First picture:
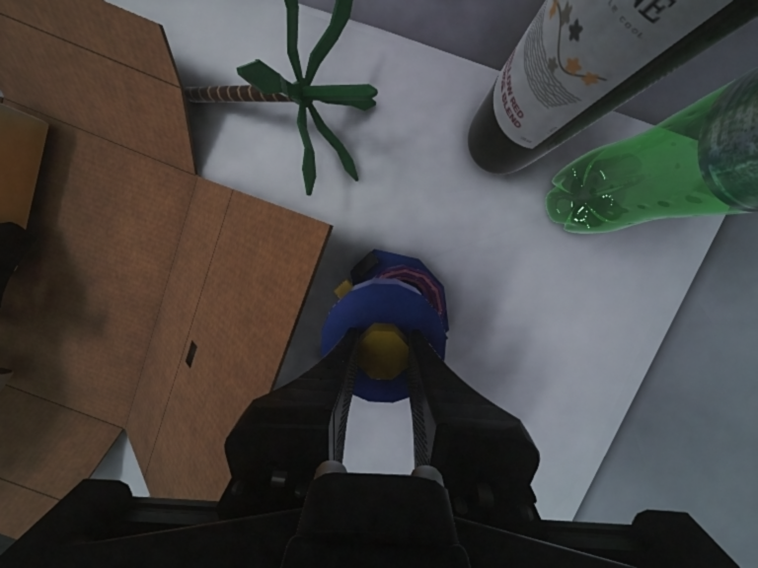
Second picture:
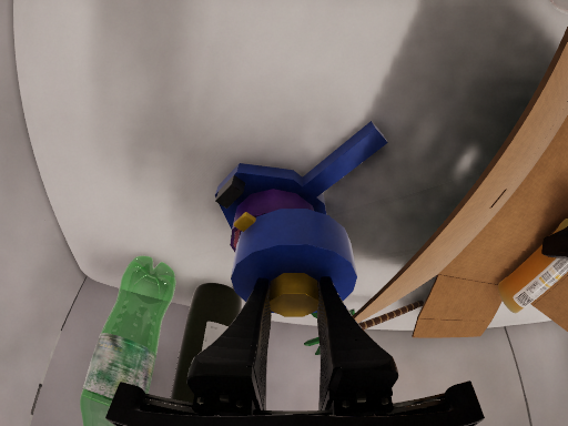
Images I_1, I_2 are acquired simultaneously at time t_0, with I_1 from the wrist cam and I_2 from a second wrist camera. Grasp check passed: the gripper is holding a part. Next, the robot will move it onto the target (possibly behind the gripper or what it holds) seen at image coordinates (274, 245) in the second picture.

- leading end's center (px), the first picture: (383, 329)
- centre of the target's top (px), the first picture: (403, 308)
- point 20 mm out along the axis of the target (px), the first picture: (405, 314)
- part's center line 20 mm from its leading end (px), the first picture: (383, 341)
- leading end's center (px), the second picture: (293, 251)
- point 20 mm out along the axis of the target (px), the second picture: (272, 268)
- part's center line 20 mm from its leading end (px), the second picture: (294, 277)
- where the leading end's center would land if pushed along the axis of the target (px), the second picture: (293, 233)
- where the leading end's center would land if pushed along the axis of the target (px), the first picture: (383, 323)
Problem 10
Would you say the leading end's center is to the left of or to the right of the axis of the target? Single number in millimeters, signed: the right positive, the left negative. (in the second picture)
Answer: 13
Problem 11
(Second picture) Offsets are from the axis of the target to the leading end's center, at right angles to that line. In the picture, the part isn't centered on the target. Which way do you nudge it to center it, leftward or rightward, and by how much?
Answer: Leftward, 13 mm
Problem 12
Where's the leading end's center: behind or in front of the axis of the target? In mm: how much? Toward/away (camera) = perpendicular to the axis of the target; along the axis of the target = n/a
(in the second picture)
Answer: 13 mm in front
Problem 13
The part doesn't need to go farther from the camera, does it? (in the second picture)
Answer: Yes, it does.
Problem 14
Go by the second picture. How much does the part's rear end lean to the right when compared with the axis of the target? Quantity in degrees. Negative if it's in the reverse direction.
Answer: 0
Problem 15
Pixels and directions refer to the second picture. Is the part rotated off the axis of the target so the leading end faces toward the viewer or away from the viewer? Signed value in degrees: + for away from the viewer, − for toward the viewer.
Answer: 1
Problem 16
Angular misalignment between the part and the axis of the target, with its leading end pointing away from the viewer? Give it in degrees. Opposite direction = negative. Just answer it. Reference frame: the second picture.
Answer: 1
